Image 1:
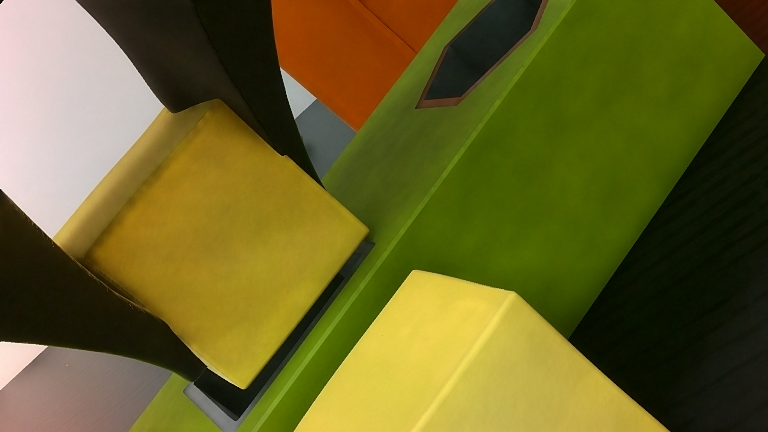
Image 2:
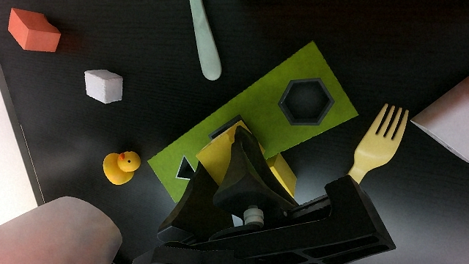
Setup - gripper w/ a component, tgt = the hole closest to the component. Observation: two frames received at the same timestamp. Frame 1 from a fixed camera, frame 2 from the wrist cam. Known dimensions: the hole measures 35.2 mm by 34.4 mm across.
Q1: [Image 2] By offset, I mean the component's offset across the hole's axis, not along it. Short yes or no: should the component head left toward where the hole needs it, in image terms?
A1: Yes
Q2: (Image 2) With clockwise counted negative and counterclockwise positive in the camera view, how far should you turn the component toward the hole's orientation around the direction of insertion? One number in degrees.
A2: -2°
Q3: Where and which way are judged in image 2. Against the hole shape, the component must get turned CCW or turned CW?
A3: CW
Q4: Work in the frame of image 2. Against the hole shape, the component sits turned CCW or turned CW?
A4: CCW
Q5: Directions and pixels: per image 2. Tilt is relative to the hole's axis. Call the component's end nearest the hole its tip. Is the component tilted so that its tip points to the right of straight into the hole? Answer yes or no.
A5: no
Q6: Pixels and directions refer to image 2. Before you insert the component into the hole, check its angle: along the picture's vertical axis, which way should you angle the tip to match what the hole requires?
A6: Down
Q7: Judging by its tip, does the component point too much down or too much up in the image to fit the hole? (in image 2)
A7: up
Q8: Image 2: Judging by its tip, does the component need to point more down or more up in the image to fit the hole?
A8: down
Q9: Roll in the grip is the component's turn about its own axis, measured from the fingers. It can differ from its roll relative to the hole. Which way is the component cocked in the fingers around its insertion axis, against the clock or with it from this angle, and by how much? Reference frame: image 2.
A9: With the clock, 2°
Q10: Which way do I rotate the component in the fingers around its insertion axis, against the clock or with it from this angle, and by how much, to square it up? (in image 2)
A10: Against the clock, 2°
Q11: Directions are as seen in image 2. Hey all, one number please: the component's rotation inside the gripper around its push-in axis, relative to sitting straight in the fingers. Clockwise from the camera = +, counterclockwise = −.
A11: 2°
